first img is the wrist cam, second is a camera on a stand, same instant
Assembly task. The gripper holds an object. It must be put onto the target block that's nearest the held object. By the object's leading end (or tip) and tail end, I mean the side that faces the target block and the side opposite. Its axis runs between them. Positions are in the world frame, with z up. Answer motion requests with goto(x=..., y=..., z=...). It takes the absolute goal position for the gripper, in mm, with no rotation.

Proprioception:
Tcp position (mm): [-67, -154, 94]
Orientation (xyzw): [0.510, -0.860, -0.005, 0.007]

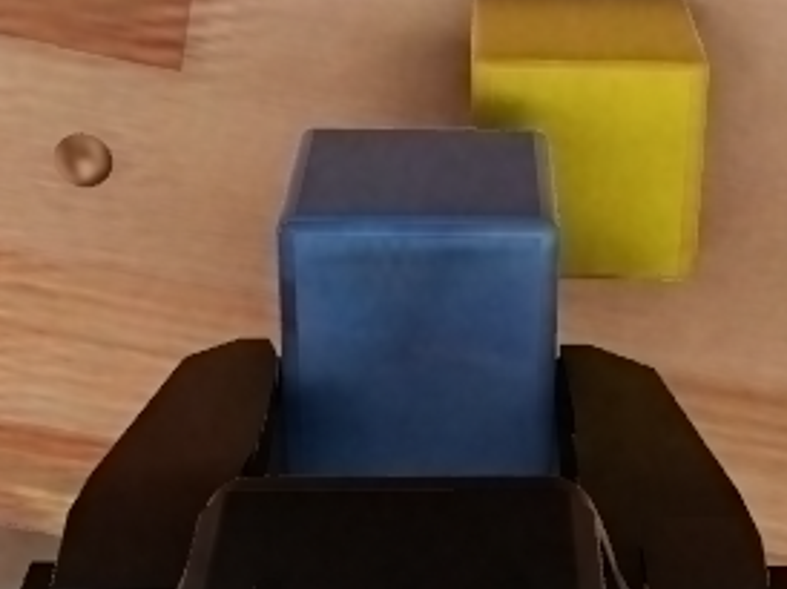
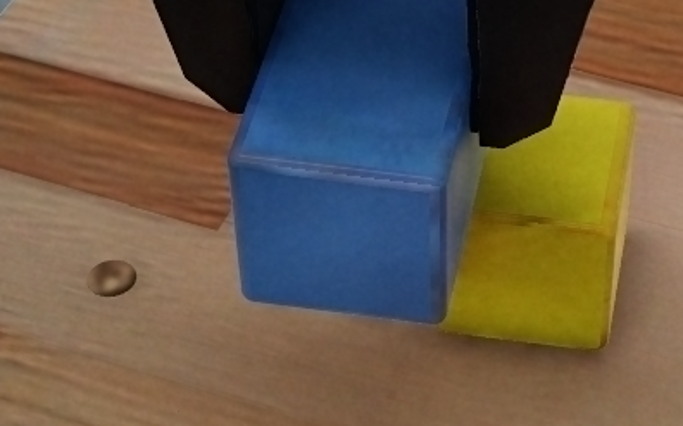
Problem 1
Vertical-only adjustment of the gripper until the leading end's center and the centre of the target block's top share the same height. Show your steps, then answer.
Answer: Now at [-67, -154, 94]
Move by [0, 0, -12]
x: -67 + 0 = -67
y: -154 + 0 = -154
z: 94 - 12 = 82
So: goto(x=-67, y=-154, z=82)
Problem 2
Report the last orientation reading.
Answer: [0.510, -0.860, -0.005, 0.007]
